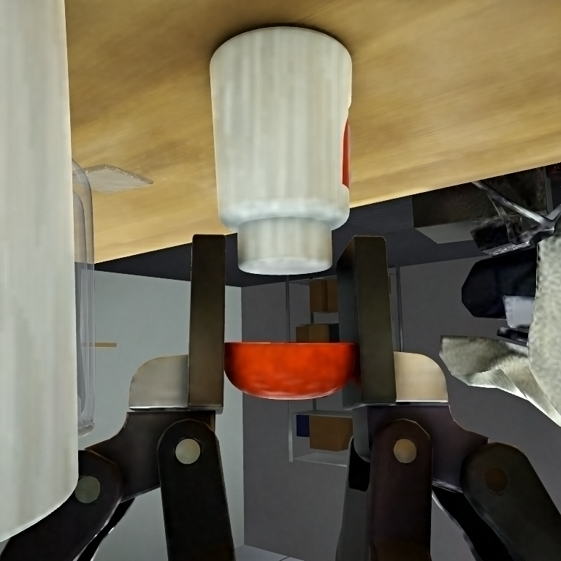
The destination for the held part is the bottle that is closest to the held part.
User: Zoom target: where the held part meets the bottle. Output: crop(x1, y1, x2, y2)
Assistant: crop(170, 170, 420, 420)
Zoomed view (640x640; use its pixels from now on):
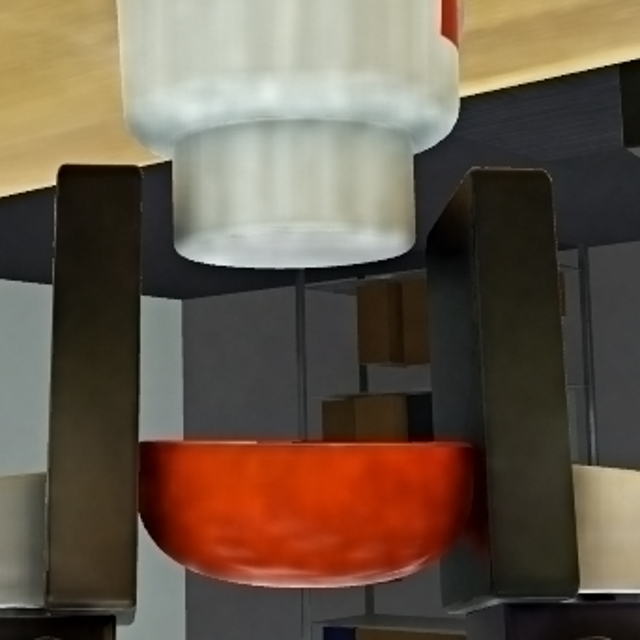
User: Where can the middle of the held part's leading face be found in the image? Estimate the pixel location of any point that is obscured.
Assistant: (304, 441)
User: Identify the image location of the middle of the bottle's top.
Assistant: (295, 252)
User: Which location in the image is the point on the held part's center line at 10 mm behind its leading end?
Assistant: (303, 557)
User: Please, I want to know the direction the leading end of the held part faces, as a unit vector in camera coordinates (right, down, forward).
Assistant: [0.00, -0.99, 0.10]
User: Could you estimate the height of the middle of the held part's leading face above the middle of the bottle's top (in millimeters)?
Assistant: 17.2 mm
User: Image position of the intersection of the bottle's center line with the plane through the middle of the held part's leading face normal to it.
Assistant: (299, 442)
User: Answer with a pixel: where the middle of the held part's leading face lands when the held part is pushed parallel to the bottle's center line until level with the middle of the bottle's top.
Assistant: (299, 247)
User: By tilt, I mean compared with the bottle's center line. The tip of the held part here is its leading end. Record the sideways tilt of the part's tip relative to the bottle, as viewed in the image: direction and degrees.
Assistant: Right, 1.5°
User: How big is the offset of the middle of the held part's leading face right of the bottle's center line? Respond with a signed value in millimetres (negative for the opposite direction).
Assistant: 0.4
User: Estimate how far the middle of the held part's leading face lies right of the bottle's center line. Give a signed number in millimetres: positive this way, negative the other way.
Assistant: 0.4
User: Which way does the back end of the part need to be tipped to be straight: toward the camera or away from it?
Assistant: The back end needs to be tipped toward the camera.
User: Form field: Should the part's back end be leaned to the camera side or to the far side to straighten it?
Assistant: The back end should be leaned 1.7° to the camera side.
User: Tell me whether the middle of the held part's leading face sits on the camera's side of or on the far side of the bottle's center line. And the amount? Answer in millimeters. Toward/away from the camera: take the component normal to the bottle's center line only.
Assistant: camera's side, 2.8 mm
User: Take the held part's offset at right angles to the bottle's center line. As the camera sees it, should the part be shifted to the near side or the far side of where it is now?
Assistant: the far side
